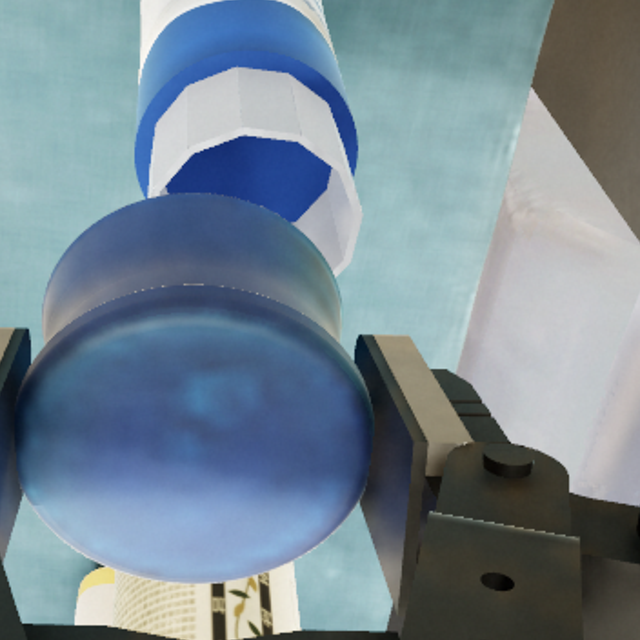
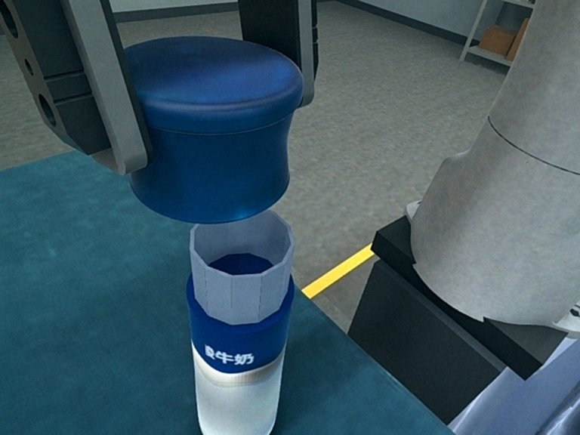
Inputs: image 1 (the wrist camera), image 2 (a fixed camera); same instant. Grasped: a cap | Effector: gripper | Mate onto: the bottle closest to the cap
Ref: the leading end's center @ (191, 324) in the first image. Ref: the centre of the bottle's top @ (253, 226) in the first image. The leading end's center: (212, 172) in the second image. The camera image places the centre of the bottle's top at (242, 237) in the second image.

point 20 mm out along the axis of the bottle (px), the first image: (259, 285)
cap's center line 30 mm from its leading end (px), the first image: (192, 451)
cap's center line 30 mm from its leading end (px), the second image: (207, 73)
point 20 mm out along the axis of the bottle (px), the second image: (243, 196)
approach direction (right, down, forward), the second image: [-0.10, 0.74, 0.66]
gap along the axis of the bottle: 0.0341 m
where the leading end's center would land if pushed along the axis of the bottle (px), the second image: (215, 249)
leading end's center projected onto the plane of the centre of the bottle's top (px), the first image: (191, 218)
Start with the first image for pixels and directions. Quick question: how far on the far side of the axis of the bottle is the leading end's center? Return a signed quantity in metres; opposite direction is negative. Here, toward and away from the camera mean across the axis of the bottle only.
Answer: -0.0026
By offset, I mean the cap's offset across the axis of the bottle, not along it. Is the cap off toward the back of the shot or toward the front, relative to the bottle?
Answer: Toward the front
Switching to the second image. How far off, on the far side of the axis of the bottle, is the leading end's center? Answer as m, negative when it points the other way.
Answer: -0.0060
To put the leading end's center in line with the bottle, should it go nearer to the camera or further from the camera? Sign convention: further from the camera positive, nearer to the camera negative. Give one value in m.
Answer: 0.0060
